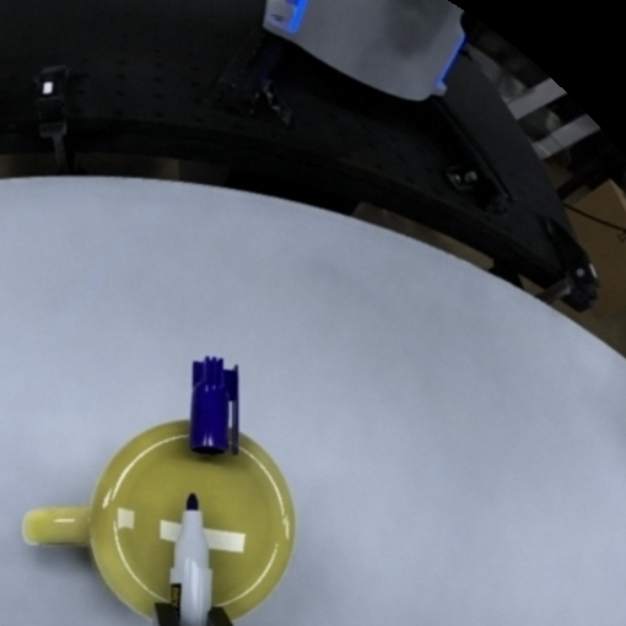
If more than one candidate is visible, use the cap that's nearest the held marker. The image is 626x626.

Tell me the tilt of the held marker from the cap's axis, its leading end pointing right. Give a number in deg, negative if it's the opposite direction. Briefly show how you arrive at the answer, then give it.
Leading end at (192, 492)
30 mm back along its center line: (191, 573)
If it were straight, that would be at (186, 573)
The difference has a component of 4.8 px right
At about 2.72 px/mm, that's 4.8 / 2.72 = 1.8 mm
Its tail end leans asin(1.8 / 30) = 3° that way, so its leading end points left
So: -3

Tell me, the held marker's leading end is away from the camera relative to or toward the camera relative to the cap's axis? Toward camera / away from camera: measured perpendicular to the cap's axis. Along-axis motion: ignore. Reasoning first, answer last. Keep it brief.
Leading end at (192, 492), cap at (208, 450)
Gap along the axis ≈ 18.1 mm
Pushed straight in, it lands at (195, 445)
Its miss has a component of 4.3 px toward the camera
Scale that way ≈ 0.62 px/mm
Offset = 4.3 / 0.62 = 6.9 mm
So: Toward
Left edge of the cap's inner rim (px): (191, 449)
